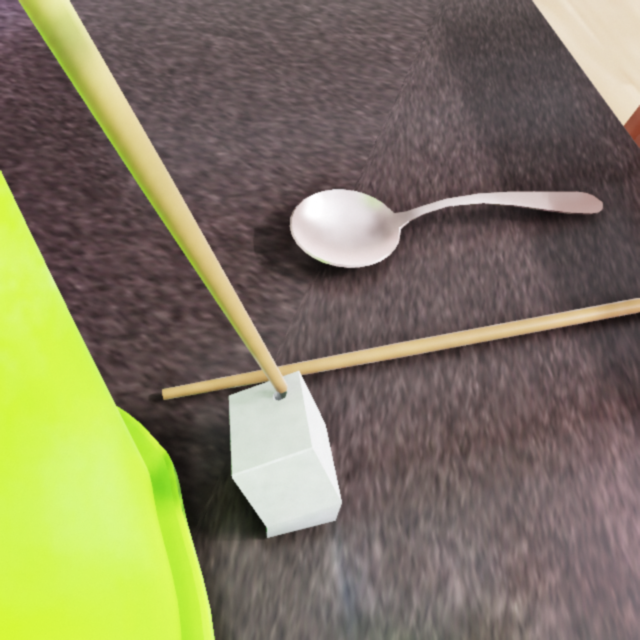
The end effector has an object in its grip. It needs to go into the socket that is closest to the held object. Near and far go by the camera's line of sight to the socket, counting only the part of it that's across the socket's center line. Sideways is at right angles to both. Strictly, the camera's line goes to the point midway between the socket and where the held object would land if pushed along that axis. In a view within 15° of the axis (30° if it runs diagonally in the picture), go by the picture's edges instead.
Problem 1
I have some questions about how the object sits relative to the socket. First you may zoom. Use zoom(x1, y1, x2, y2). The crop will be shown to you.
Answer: zoom(220, 310, 330, 420)
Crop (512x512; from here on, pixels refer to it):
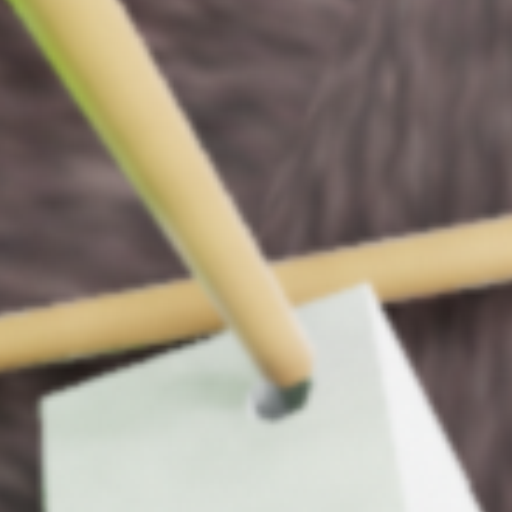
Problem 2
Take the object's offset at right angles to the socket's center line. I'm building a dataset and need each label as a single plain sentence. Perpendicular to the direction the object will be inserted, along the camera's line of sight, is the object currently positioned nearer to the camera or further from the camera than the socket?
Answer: It is positioned further from the camera.
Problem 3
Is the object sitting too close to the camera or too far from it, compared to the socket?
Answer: Too far
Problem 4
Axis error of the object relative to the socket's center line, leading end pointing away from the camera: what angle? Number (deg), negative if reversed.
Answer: +19
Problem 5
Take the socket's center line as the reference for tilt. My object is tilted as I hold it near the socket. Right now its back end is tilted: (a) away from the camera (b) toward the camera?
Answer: b
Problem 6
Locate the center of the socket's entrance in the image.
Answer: (278, 394)
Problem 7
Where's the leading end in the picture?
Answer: (287, 361)
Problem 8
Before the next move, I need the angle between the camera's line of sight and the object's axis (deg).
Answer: 30 degrees
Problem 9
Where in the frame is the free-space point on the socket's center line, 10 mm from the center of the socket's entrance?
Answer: (231, 305)
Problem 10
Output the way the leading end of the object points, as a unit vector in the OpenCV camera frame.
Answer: [0.21, 0.51, 0.83]
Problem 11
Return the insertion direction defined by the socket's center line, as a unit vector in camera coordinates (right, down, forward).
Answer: [0.32, 0.73, 0.60]
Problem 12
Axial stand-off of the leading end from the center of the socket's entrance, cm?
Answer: 0.17 cm
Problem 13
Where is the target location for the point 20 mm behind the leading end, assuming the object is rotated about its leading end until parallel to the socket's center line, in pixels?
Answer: (189, 176)
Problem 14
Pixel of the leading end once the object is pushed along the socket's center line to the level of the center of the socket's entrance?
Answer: (295, 376)
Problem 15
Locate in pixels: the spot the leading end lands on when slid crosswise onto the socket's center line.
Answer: (270, 379)
